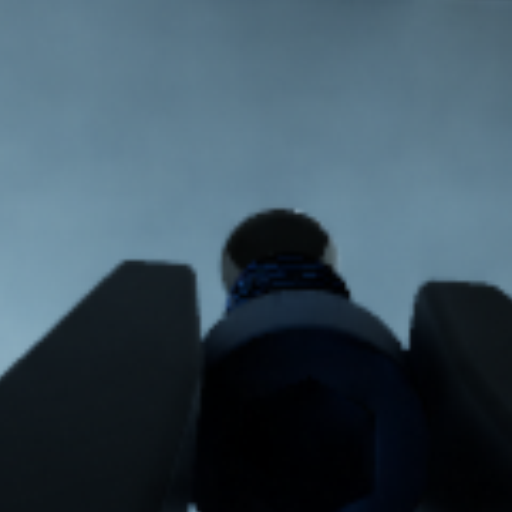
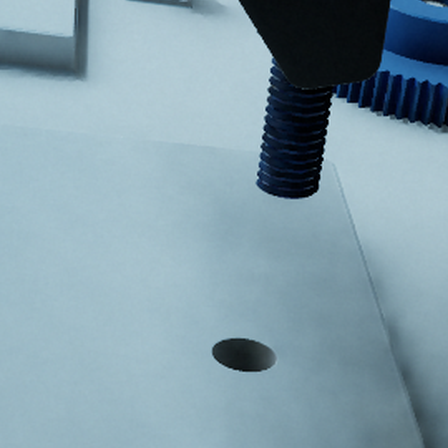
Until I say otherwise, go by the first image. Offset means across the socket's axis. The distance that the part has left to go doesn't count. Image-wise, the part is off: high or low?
High
